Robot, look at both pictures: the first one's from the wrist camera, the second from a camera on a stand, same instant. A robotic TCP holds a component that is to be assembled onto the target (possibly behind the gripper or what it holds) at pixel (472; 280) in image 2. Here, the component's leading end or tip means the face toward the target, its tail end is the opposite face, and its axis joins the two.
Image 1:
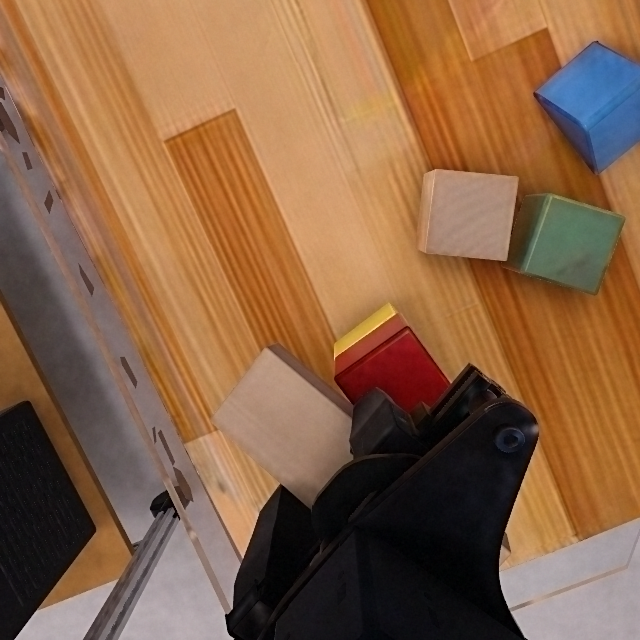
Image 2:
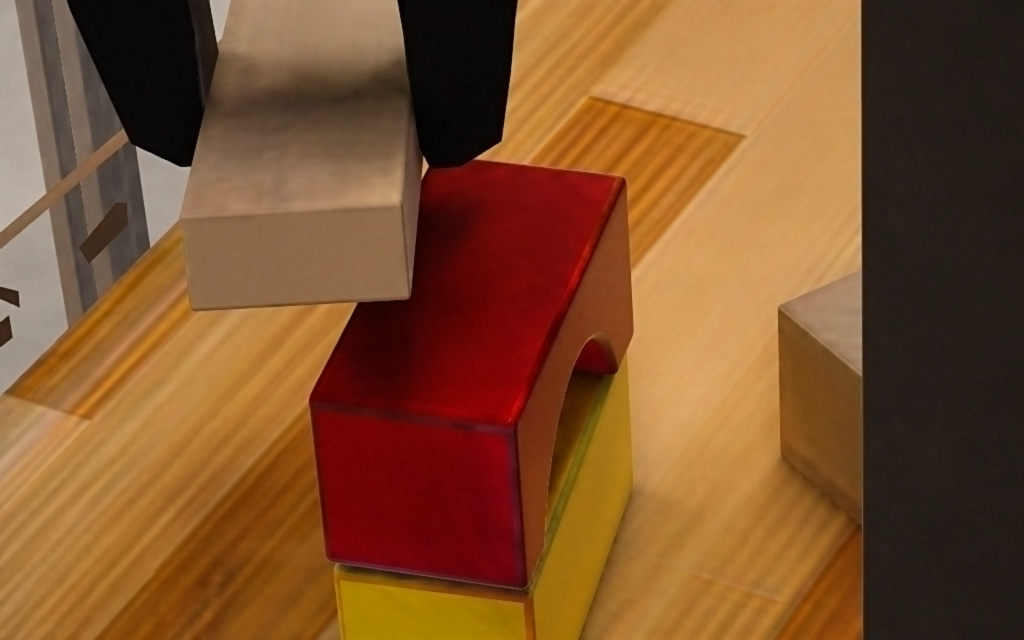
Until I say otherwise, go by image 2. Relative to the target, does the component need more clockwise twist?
Yes.
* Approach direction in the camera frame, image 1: [0.03, -0.17, 0.98]

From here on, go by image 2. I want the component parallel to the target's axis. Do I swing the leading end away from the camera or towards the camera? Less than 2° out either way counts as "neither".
Away
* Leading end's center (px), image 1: [359, 469]
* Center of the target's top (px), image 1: [425, 427]
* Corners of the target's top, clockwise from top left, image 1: [332, 379], [409, 325], [516, 474], [439, 523]

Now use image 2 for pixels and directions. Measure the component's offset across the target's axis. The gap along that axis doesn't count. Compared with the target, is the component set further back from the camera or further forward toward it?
Further back

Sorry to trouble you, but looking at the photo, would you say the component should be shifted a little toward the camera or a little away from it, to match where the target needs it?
toward
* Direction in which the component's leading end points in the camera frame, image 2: [0.07, 0.91, 0.42]
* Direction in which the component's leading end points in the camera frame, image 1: [0.20, -0.05, 0.98]
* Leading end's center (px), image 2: [320, 175]
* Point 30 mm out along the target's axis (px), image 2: [457, 103]
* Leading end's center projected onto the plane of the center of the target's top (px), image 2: [328, 242]
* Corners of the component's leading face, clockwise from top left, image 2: [243, 68], [433, 56], [411, 301], [190, 314]
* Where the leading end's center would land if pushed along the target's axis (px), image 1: [358, 455]
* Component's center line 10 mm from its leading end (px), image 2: [314, 110]

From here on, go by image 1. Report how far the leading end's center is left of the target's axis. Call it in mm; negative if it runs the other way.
23.0
